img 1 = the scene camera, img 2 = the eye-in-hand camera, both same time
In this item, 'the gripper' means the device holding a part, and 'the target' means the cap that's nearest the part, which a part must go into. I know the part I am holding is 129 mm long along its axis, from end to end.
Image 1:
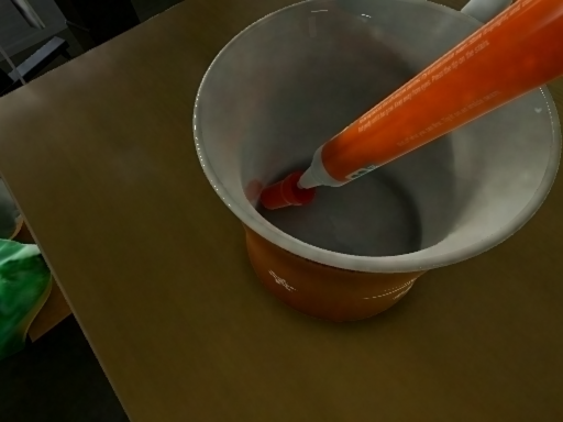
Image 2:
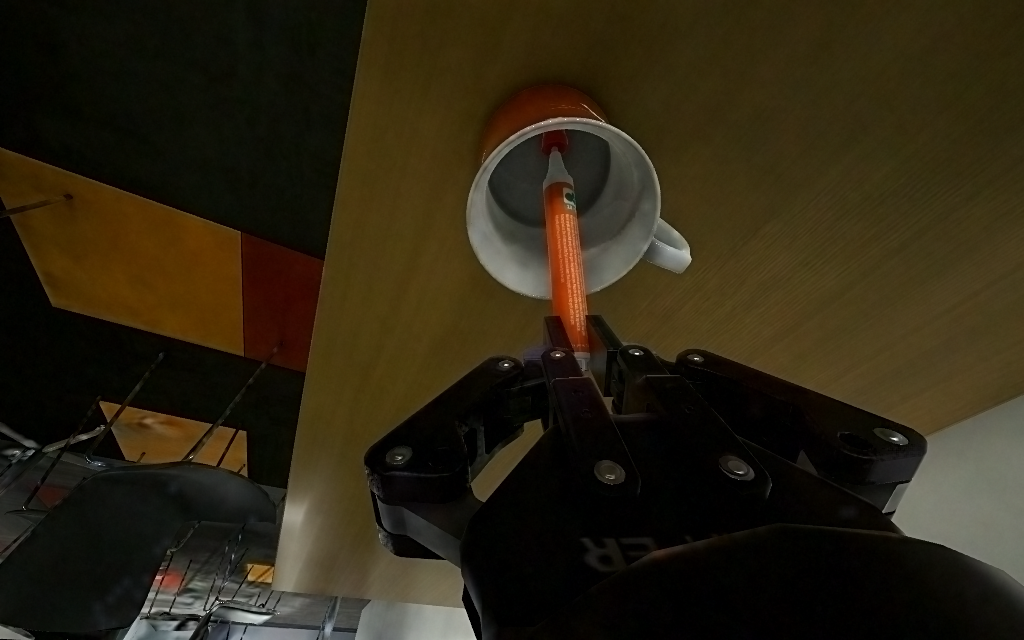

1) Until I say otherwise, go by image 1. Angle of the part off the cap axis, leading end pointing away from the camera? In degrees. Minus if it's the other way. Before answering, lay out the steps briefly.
If it were straight, the part would be seen about 40° from end-on
It's seen about 34° from end-on
Its rear end leans 40 - 34 = 6° toward the camera, so its leading end points away from the camera
Final answer: +6
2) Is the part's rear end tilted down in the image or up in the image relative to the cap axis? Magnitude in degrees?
up, 8°
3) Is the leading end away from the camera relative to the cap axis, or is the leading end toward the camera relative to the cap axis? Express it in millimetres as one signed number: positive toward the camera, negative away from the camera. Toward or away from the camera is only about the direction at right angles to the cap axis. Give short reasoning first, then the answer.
Image 1: leading end at (299,185), cap at (302,187)
Image 2: leading end at (554,148), cap at (555,148)
Let g be the gap along the axis, d the offset away from image 1's camera, and s the offset downward in image 1
s ≈ -1.3 mm
In image 1 it looks -0.9 mm out along the axis: 0.65 g + 0.76 d + 0.01 s = -0.9
In image 2 it looks -0.3 mm across the axis (right is positive): 0.64 d - 0.77 s = -0.3
Solving: g = 1.0 mm, d = -2.0 mm
Final answer: +2.0
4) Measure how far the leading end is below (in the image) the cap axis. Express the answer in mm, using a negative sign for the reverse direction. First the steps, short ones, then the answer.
Leading end at (299,185), cap at (302,187)
Gap along the axis ≈ 1.0 mm
Pushed straight in, it lands at (298,185)
Its miss has a component of 2.8 px up in the image
Scale that way ≈ 2.22 px/mm
Offset = 2.8 / 2.22 = 1.3 mm
Final answer: -1.3
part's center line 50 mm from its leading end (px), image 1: (379,136)
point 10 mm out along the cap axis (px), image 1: (317,182)
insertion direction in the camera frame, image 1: [-0.57, 0.13, 0.81]
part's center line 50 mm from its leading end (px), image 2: (561,222)
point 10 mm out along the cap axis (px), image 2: (555,164)
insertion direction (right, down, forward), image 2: [-0.04, -0.99, 0.15]
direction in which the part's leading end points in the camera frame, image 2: [-0.04, -0.95, 0.32]
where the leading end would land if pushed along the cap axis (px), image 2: (554,146)
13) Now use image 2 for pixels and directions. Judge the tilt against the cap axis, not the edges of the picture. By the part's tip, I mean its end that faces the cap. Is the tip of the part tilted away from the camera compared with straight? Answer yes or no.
yes
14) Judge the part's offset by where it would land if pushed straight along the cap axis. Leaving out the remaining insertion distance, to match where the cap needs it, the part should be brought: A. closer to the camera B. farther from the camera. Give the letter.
B
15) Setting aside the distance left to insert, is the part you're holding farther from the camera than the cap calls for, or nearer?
Nearer
